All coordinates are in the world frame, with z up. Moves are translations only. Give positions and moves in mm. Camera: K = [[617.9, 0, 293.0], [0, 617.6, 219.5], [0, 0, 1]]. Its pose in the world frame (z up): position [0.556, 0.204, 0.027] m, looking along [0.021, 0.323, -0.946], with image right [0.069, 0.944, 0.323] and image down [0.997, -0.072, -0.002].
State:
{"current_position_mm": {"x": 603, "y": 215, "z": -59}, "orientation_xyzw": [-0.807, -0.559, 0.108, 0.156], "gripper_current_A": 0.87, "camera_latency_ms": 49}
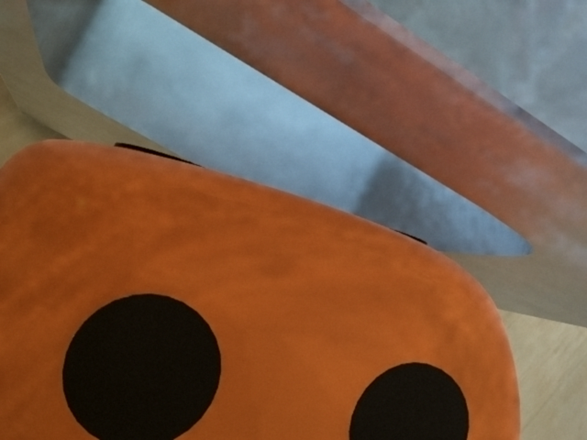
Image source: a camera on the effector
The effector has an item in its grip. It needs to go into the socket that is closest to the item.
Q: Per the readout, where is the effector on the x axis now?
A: 603 mm
